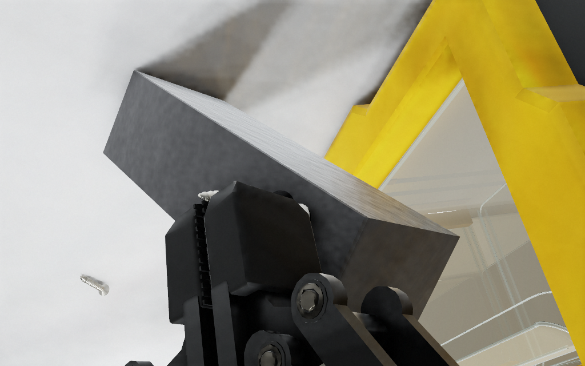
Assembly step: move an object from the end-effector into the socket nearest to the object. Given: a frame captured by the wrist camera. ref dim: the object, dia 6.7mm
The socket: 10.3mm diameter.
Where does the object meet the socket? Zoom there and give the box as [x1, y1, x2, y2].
[150, 80, 400, 330]
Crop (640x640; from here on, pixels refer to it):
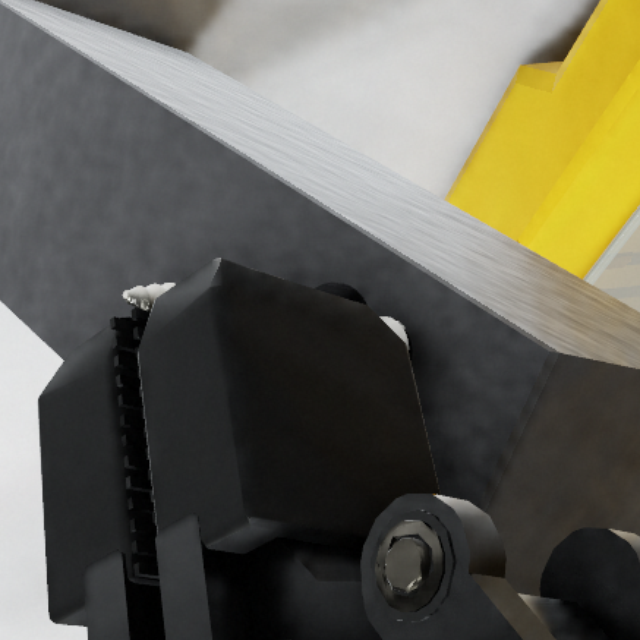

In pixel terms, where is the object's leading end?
(380, 359)

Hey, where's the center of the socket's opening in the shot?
(327, 344)

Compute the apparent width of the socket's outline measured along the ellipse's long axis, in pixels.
127

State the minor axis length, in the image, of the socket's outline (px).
88

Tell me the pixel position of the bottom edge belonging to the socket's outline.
(316, 407)

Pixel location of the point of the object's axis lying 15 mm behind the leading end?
(240, 323)

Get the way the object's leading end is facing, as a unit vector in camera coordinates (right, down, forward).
[0.67, 0.21, 0.71]

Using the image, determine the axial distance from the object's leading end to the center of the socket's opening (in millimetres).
0.3

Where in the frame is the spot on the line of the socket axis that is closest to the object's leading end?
(325, 344)

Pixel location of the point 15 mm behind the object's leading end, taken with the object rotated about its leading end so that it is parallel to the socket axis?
(237, 334)

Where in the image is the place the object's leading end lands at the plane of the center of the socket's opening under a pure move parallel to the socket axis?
(383, 360)

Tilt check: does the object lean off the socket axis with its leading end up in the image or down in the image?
Down

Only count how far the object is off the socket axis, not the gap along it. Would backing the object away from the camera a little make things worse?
No

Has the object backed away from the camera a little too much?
No

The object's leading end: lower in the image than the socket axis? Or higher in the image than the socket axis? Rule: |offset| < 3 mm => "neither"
neither
